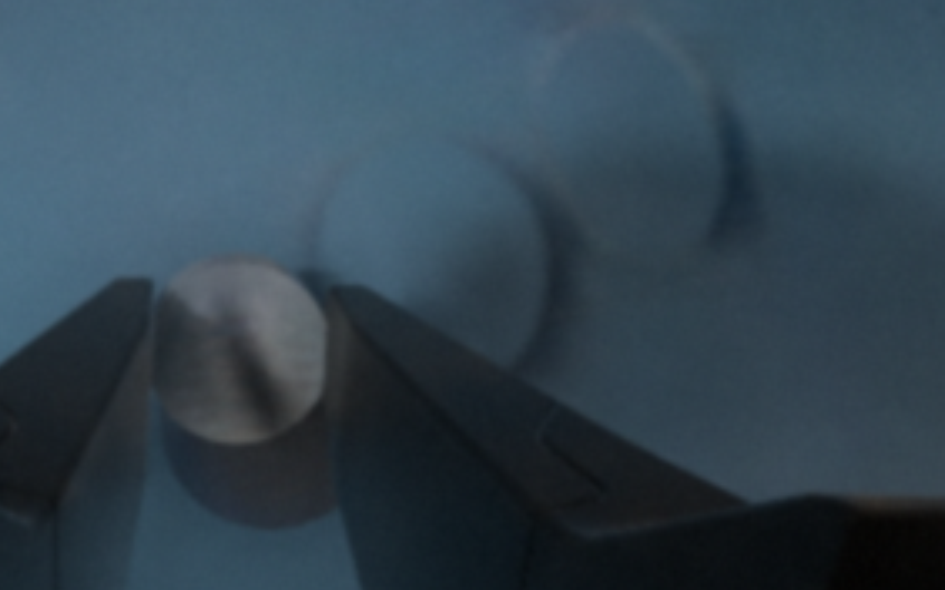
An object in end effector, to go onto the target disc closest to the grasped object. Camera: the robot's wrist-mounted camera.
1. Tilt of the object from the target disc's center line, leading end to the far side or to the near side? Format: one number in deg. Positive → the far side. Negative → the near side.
-2

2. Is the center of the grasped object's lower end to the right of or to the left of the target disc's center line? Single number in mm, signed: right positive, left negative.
-2

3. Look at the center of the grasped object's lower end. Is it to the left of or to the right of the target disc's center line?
left

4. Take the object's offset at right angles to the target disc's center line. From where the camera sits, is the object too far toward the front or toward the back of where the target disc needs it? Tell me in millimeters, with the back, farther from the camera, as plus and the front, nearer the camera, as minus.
-17 mm

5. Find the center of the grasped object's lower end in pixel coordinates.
[235, 338]

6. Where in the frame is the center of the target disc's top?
[272, 421]

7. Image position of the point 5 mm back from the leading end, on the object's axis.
[238, 352]

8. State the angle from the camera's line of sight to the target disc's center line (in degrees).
20°

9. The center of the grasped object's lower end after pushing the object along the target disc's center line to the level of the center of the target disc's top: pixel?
[226, 302]
